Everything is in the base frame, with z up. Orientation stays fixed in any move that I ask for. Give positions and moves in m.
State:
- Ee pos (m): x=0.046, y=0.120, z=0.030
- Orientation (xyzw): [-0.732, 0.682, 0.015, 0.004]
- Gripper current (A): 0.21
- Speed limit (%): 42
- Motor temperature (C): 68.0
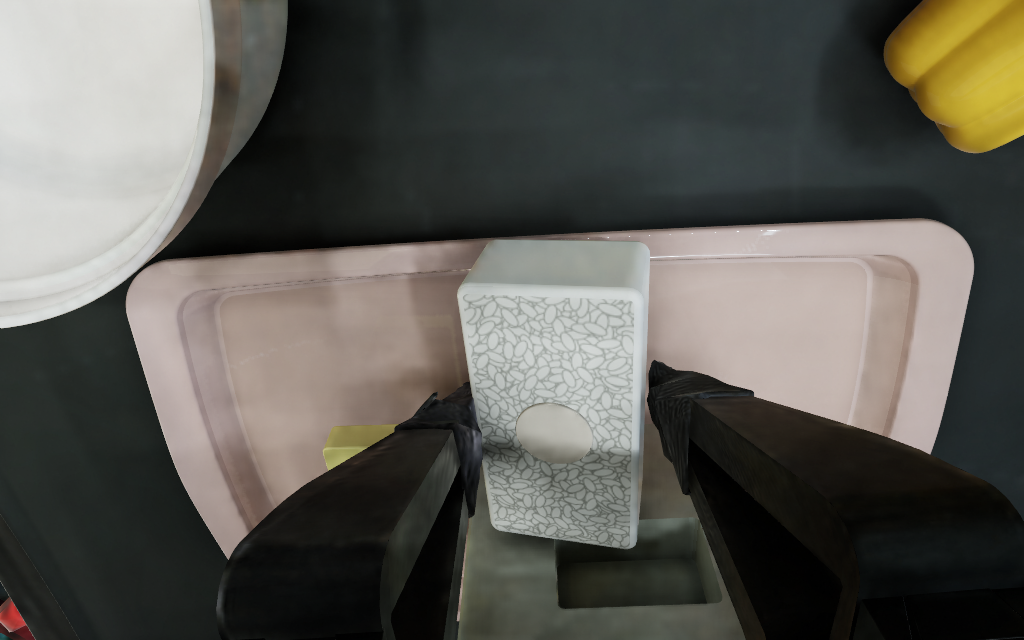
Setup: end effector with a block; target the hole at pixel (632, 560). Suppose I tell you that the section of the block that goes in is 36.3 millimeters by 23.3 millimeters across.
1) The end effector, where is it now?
x=0.046, y=0.120, z=0.030
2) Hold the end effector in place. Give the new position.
x=0.046, y=0.120, z=0.030
